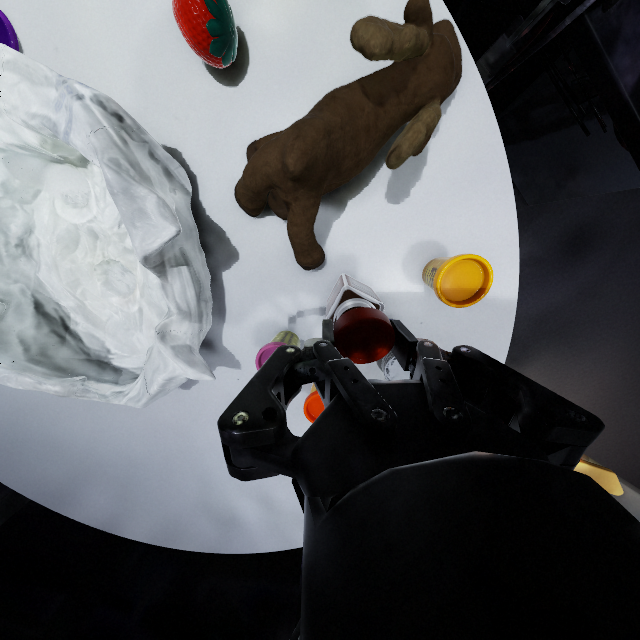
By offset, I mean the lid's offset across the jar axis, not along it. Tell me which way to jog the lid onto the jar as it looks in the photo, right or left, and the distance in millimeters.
Left, 1.6 millimeters

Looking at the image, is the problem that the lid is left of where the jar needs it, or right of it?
It's right of it.

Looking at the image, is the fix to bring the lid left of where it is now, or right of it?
The fix is to bring it left.

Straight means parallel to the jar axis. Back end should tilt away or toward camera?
toward

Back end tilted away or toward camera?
away

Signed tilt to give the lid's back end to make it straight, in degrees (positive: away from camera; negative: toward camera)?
-16.2°

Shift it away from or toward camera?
Toward

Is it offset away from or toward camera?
Away

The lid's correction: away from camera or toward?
Toward the camera.
